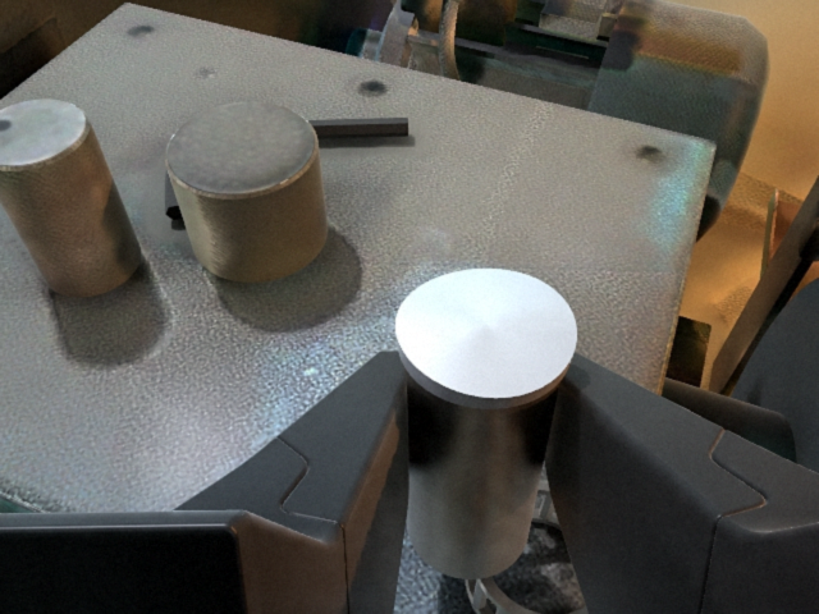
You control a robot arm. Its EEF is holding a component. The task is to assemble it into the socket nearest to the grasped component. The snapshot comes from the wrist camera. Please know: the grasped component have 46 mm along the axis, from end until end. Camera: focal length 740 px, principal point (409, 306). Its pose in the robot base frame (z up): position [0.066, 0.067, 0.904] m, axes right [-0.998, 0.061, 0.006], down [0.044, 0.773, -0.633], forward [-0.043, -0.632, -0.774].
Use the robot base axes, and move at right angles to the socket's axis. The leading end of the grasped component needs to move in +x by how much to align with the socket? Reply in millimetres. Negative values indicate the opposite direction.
-12.3
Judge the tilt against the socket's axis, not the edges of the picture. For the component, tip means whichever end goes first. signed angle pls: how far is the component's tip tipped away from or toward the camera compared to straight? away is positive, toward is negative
-6.2°
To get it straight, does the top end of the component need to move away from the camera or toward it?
Toward
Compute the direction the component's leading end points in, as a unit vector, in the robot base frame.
[-0.01, 0.12, -0.99]
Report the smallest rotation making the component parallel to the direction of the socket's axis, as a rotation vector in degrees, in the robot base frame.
[-7, 0, 0]
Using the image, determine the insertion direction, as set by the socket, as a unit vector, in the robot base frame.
[0.00, 0.00, -1.00]
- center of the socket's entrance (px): (546, 548)
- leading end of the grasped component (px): (467, 522)
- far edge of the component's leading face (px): (483, 473)
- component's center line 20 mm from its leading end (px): (474, 450)
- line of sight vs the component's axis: 30.0°
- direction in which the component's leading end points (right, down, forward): [0.01, 0.72, 0.69]
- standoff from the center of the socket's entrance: 1.1 mm
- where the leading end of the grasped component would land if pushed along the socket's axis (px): (466, 525)
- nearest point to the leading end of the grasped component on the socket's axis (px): (547, 546)
